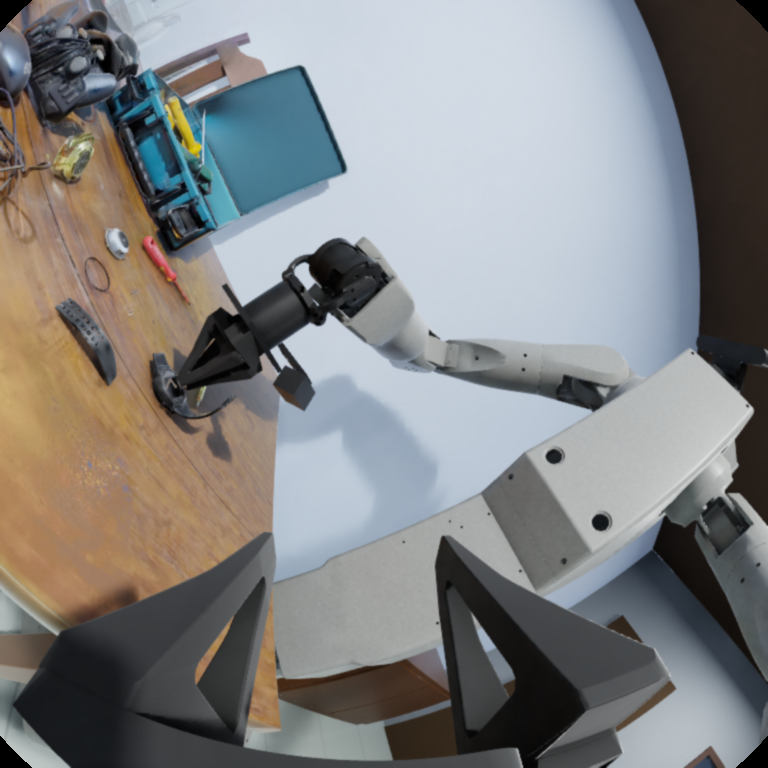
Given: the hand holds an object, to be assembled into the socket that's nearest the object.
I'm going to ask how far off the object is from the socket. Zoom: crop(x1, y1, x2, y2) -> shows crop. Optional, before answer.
crop(130, 340, 230, 440)
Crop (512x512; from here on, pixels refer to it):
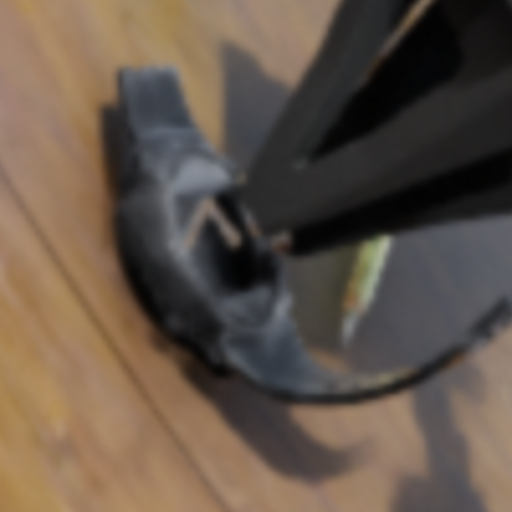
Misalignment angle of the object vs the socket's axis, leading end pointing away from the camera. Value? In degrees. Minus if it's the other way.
-8
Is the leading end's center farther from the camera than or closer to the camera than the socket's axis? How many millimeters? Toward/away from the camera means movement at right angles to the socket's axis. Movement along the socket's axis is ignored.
Can't tell exactly from this view: somewhere between 2 mm closer and 8 mm farther. I'd look again from closer, or from another side.
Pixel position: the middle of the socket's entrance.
[225, 239]
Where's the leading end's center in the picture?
[258, 217]
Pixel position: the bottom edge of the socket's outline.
[263, 315]
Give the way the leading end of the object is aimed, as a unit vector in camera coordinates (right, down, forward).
[-0.88, 0.44, -0.17]
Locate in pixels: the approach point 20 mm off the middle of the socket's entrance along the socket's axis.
[297, 200]
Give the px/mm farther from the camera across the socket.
2.1
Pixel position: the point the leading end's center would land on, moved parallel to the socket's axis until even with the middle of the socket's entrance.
[232, 231]
